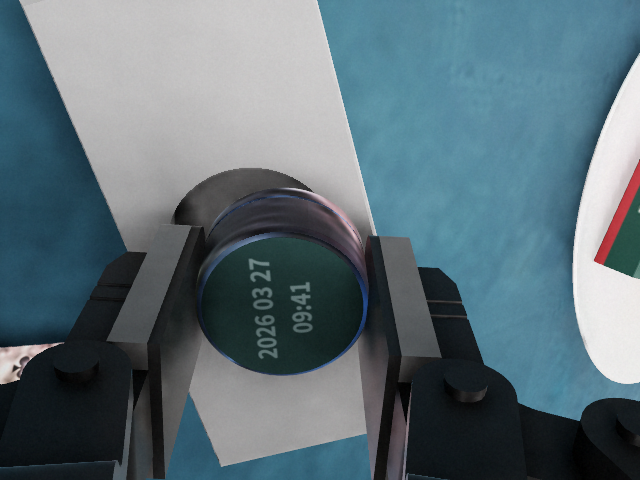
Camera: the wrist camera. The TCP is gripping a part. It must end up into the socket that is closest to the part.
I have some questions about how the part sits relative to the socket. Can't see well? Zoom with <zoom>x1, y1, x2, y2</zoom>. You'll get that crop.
<zoom>60, 100, 430, 470</zoom>
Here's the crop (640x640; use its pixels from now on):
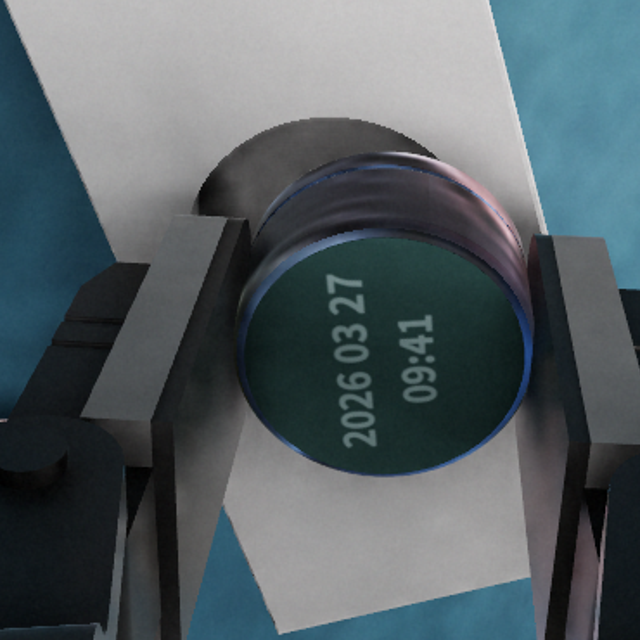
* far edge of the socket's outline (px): [330, 375]

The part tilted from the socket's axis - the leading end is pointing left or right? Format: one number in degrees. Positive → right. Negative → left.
1

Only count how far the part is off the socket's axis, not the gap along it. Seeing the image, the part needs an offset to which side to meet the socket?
The left
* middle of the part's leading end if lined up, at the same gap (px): [332, 262]
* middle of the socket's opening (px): [333, 252]
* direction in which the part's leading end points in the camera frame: [-0.03, -0.47, 0.88]
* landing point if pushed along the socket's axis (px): [387, 268]
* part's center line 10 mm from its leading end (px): [385, 329]

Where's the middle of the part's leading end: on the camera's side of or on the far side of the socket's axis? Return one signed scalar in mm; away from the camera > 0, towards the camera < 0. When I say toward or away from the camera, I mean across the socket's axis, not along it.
1.6

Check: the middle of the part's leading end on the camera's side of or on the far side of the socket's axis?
far side
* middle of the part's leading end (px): [387, 278]

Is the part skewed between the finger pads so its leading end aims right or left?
left
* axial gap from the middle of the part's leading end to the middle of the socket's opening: 2.1 mm
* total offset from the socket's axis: 5.8 mm
